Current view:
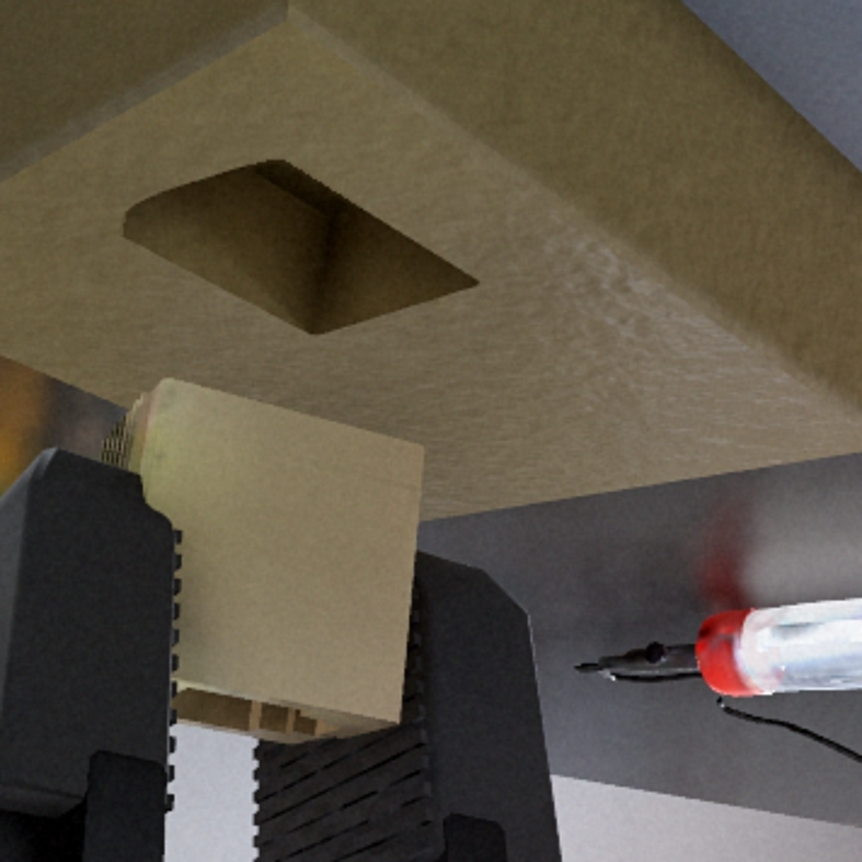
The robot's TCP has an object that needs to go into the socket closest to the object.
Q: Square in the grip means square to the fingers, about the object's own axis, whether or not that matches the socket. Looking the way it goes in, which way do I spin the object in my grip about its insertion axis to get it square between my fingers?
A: Clockwise
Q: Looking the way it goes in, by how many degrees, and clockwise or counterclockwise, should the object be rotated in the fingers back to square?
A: It should be rotated 9° clockwise back to square.
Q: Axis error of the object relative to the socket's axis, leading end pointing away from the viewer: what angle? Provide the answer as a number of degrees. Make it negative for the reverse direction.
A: 2
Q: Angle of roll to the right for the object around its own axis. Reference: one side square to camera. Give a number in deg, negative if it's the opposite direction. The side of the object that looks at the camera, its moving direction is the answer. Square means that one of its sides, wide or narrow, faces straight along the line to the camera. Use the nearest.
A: 18
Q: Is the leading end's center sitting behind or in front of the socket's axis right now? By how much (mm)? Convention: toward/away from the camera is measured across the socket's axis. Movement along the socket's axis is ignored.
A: 0 mm
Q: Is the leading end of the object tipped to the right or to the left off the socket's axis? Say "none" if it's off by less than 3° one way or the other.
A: none
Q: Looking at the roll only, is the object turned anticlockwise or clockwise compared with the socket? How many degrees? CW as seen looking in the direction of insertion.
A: Anticlockwise, 21°
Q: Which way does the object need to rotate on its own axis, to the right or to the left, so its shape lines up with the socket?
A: Right
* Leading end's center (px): [254, 446]
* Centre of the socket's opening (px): [290, 253]
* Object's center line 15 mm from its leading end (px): [219, 696]
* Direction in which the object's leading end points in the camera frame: [0.12, -0.93, 0.34]
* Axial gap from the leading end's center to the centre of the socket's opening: 13 mm
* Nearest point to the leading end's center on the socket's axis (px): [261, 447]
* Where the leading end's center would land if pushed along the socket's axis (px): [283, 252]
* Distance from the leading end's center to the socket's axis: 0 mm
